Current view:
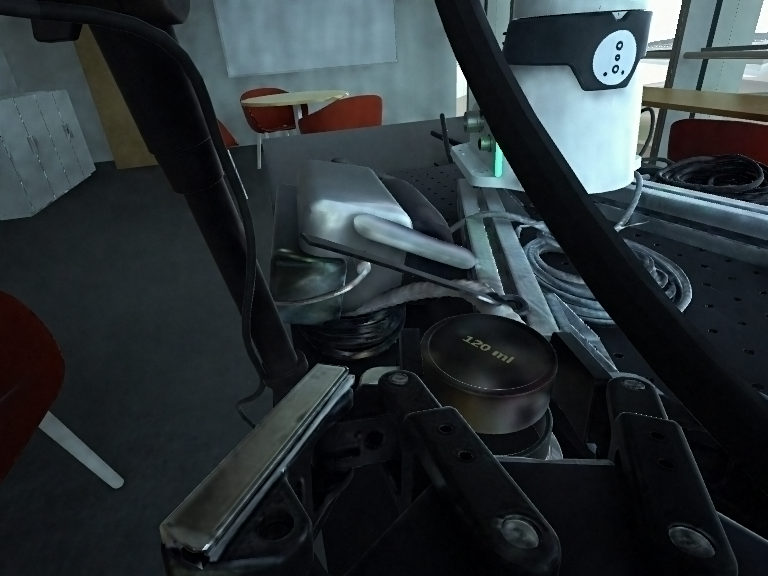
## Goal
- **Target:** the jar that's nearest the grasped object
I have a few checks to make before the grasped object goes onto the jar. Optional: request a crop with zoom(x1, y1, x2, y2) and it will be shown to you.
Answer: zoom(380, 300, 620, 540)
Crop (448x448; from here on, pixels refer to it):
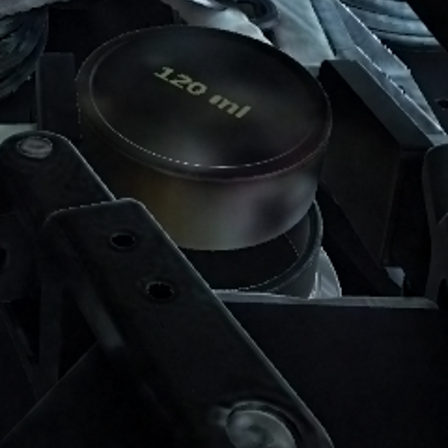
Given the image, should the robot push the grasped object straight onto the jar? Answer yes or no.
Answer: No. Swing the grasped object's back end 4.6° left, pivoting on its lower end. Shift the grasped object 3.9 mm right and 2.8 mm farther from the camera. Then push it straight on.
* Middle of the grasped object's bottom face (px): (191,158)
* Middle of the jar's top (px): (208,207)
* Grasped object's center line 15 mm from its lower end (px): (200,97)
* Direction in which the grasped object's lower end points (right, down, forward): [-0.01, 0.88, 0.47]
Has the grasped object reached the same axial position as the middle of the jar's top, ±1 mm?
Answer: No
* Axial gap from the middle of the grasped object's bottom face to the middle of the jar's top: 15.0 mm
